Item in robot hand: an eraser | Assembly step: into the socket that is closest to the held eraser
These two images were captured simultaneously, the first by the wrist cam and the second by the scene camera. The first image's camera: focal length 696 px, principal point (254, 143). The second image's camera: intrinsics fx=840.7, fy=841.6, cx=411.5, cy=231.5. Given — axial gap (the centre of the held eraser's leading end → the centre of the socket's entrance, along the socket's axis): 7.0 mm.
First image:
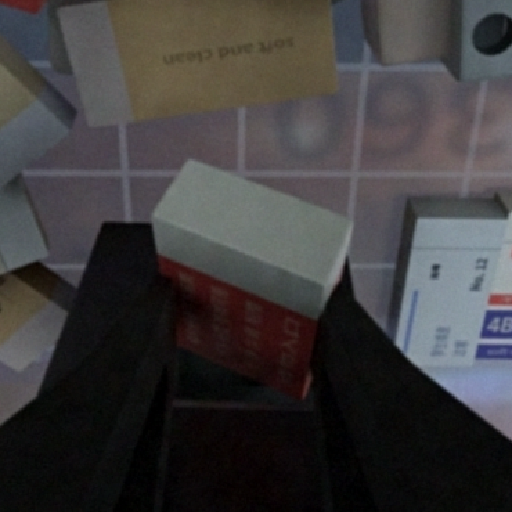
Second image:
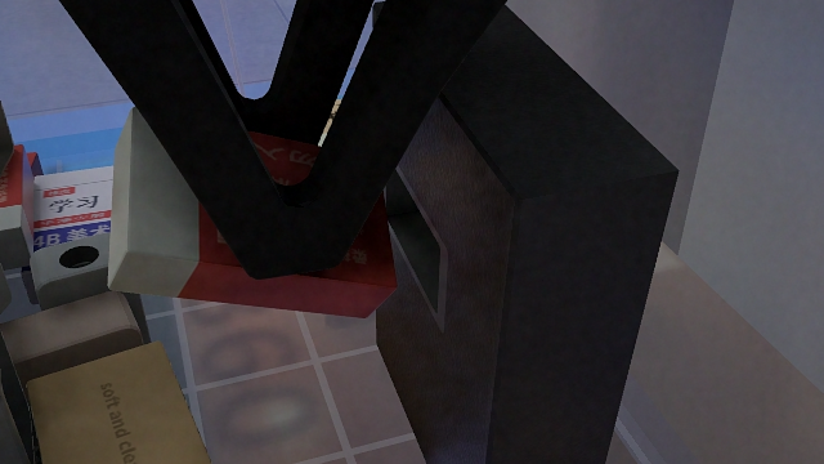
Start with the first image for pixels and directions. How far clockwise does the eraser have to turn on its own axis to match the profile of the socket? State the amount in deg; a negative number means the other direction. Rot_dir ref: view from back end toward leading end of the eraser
-23

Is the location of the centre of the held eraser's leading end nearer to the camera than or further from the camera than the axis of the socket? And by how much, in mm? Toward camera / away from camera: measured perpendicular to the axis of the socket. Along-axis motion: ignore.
0.1 mm nearer

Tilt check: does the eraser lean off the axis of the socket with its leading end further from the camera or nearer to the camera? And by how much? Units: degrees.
23 degrees further

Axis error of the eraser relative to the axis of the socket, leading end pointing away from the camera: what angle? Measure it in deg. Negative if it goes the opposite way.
23

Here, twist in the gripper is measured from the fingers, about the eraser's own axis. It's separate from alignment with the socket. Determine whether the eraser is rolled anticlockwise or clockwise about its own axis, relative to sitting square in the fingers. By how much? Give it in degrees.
25 degrees clockwise

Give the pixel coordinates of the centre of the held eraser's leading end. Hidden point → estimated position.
(248, 344)

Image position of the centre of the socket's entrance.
(248, 371)

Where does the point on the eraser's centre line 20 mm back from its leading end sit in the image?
(249, 295)

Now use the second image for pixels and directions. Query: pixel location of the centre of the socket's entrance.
(410, 230)

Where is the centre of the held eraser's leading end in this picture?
(373, 237)

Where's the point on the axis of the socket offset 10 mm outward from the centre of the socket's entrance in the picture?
(357, 240)

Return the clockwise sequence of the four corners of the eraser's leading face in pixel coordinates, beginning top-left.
(380, 157), (399, 288), (367, 320), (351, 193)

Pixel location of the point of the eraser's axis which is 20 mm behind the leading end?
(267, 220)

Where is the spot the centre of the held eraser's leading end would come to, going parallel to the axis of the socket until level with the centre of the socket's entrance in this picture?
(410, 230)

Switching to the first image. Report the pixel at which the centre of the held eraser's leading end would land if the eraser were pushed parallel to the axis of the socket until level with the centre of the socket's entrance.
(247, 371)
